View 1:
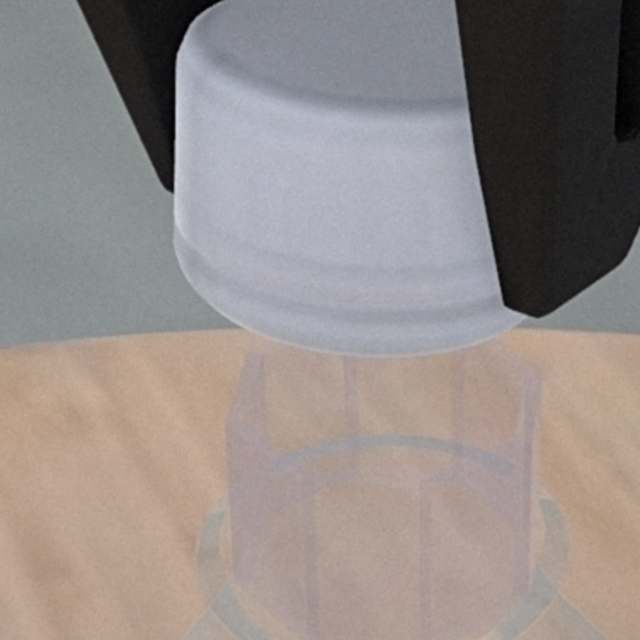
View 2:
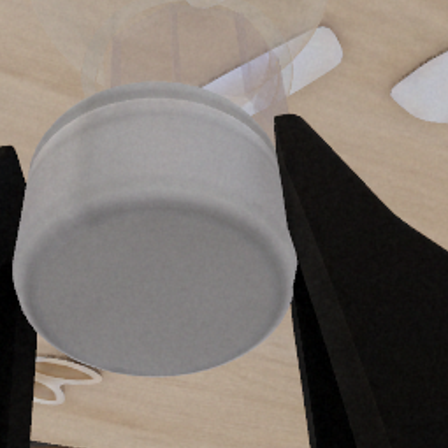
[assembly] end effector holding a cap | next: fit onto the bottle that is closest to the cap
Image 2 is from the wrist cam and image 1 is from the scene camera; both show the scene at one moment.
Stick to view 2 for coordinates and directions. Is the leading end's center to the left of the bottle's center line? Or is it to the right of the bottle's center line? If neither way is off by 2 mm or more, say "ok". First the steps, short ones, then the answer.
Leading end at (155, 174), bottle at (195, 153)
Gap along the axis ≈ 7.6 mm
Pushed straight on, it lands at (154, 133)
Its miss has a component of 39.9 px left
Scale that way ≈ 7.3 px/mm
Offset = 39.9 / 7.3 = 5.5 mm
Answer: left
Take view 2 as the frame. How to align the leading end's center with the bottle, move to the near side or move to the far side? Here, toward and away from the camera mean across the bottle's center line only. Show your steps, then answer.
View 2: leading end at (155, 174), bottle at (195, 153)
View 1: leading end at (366, 276), bottle at (385, 396)
Let g be the gap along the axis, d the offset away from view 2's camera, and s the offset to the right in view 2
s ≈ -5.5 mm
In view 2 it looks 2.4 mm out along the axis: 0.72 g + 0.69 d + 0.02 s = 2.4
In view 1 it looks 10.1 mm out along the axis: 0.82 g - 0.43 d - 0.37 s = 10.1
Solving: g = 7.6 mm, d = -4.3 mm
Answer: far side
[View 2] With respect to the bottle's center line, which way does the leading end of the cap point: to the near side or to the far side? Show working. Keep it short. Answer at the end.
If it were straight, the cap would be seen about 47° from end-on
It's seen about 40° from end-on
Its back end leans 47 - 40 = 7° to the near side, so its leading end points to the far side
Answer: far side
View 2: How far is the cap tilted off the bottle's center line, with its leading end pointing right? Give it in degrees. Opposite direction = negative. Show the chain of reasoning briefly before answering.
Leading end at (155, 174)
20 mm back along its center line: (155, 289)
If it were straight, that would be at (157, 302)
The difference has a component of 1.1 px left
At about 8.75 px/mm, that's 1.1 / 8.75 = 0.1 mm
Its back end leans asin(0.1 / 20) = 0° that way
Answer: 0
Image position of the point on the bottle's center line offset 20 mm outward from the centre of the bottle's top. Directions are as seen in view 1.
(381, 188)
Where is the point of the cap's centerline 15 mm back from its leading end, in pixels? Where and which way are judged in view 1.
(376, 111)
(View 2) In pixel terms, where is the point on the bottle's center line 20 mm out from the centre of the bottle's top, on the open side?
(201, 270)
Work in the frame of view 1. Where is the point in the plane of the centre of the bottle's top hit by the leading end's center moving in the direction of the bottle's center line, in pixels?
(368, 351)
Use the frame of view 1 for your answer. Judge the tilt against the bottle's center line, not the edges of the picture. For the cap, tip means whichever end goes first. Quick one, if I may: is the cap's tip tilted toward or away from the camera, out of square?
Toward
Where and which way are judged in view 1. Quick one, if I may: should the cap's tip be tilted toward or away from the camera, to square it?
Away
